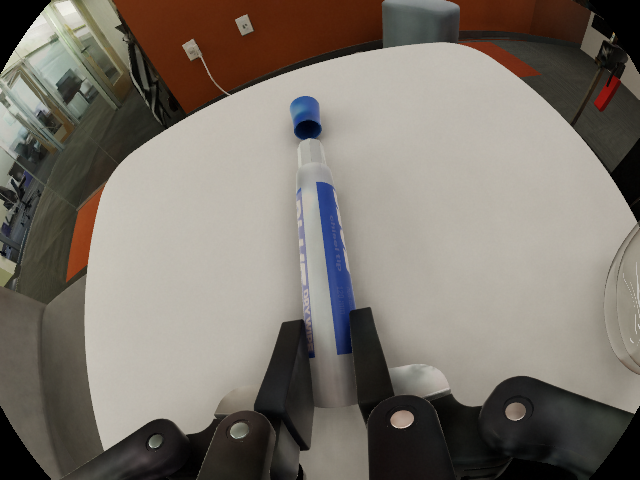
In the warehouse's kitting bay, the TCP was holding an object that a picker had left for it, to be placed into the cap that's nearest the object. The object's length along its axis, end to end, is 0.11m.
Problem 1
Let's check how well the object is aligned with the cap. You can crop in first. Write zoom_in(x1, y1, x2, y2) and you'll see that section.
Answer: zoom_in(240, 70, 390, 220)
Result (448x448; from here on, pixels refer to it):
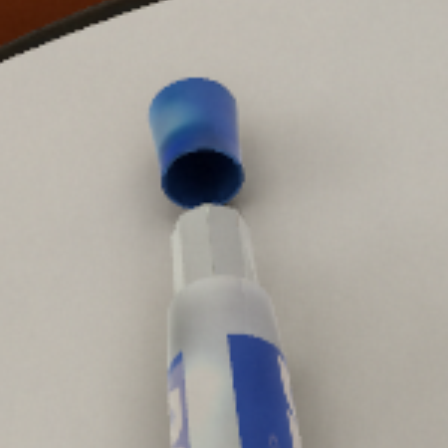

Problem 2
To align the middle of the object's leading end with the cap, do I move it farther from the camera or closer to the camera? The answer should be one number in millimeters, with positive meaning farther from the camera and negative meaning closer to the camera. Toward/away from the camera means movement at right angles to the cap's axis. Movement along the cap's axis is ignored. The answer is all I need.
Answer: 4.0

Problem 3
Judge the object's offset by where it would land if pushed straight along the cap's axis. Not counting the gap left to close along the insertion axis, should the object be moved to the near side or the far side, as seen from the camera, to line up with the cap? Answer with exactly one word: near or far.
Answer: far

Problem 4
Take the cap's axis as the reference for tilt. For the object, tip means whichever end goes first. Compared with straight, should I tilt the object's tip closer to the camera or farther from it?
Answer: Closer to the camera.

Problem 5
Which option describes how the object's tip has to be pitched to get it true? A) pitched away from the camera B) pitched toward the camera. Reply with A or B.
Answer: B

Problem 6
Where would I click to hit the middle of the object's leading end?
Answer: (210, 233)

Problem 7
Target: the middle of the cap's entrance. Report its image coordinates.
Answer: (202, 179)

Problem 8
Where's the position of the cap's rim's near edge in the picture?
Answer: (198, 150)

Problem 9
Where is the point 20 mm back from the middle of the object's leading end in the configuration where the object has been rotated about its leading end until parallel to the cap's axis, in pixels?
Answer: (223, 321)

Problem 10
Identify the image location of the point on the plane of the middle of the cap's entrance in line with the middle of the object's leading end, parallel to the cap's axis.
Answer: (200, 163)
